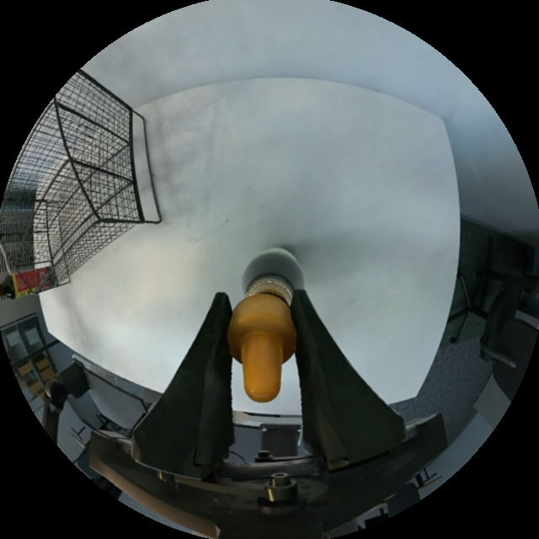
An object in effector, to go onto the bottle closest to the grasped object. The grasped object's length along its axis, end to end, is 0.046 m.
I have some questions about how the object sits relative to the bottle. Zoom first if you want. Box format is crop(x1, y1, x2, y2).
crop(140, 230, 340, 430)
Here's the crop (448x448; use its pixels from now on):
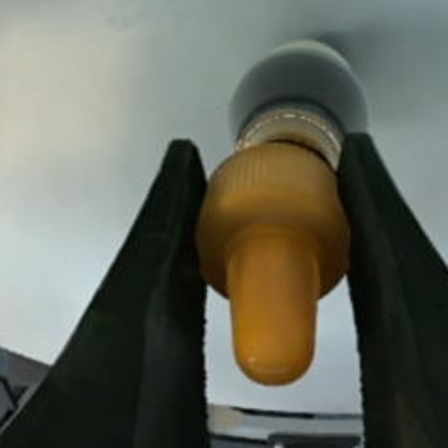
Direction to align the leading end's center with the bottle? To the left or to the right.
right
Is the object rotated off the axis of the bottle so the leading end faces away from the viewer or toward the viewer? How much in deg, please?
5° toward
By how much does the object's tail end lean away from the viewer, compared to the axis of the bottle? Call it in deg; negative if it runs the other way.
5
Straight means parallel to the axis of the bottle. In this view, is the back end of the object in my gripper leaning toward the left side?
No
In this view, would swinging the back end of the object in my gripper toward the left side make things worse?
No
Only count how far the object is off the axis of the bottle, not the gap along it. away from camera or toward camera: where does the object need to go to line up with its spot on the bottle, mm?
toward camera, 2 mm
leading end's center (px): (273, 205)
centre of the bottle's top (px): (284, 190)
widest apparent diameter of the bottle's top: 109 px
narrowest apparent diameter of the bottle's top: 99 px
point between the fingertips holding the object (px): (270, 162)
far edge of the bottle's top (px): (274, 237)
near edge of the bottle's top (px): (296, 139)
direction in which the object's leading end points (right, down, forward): [-0.04, -0.27, 0.96]
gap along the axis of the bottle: 5 mm
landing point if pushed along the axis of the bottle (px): (275, 196)
